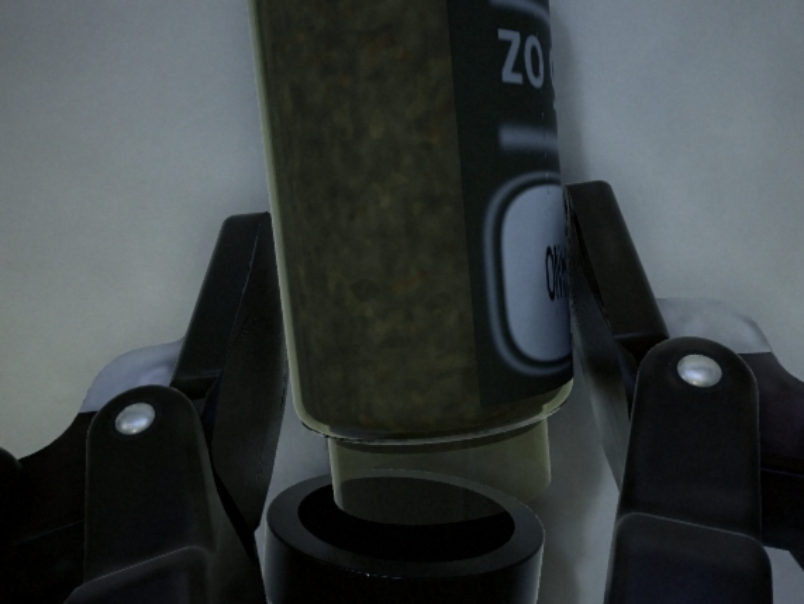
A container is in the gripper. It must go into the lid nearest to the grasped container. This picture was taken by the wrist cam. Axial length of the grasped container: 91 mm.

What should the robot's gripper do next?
Tilt the container's rear end 11° to the right, pivoting on its leading end. Move the container 5 mm to the left. Then push it straight in.
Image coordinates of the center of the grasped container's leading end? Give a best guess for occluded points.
[442, 482]
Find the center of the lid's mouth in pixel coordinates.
[407, 513]
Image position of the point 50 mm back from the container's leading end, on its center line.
[413, 165]
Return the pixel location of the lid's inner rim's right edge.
[515, 523]
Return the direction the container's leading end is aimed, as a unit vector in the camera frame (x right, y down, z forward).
[0.09, 0.99, 0.13]
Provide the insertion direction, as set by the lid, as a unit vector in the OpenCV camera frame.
[-0.09, 0.99, 0.14]
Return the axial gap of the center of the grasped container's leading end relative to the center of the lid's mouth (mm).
6 mm
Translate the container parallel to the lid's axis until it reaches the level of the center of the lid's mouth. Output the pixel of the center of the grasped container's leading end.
[439, 517]
